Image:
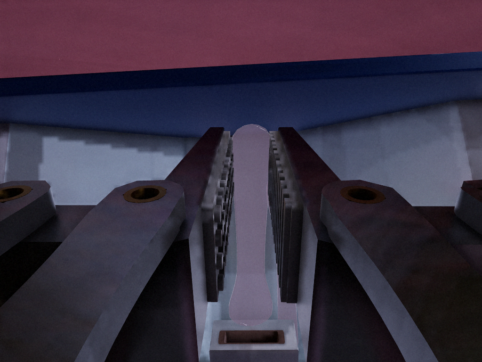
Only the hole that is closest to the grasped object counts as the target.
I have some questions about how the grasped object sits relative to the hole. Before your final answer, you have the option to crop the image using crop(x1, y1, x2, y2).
crop(160, 112, 410, 362)
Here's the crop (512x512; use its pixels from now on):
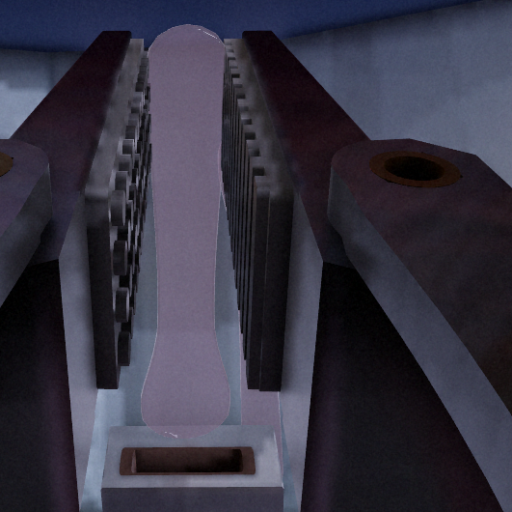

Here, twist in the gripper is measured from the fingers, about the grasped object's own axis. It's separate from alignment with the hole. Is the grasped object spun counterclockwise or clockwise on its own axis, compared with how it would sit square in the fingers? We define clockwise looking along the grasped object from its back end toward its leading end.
counterclockwise

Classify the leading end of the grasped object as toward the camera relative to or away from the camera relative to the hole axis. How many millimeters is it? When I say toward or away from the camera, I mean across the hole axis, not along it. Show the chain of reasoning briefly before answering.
Leading end at (185, 436), hole at (187, 460)
Gap along the axis ≈ 0.6 mm
Pushed straight in, it lands at (185, 438)
Its miss has a component of 22.5 px away from the camera
Scale that way ≈ 3.01 px/mm
Offset = 22.5 / 3.01 = 7.5 mm
=> away, 7.5 mm

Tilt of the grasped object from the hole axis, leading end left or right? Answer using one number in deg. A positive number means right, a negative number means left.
-1

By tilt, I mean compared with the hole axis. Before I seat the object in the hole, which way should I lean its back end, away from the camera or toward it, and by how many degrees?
Away from the camera, by 19 degrees.

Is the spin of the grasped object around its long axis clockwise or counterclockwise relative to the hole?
counterclockwise

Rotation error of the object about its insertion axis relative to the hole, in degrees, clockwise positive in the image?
-4

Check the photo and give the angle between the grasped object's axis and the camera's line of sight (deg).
27°

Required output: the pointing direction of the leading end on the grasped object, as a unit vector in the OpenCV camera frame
[0.02, 0.77, 0.63]

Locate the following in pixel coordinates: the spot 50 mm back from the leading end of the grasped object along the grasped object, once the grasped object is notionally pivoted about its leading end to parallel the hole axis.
(179, 270)

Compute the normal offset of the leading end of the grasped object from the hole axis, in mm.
7.5 mm
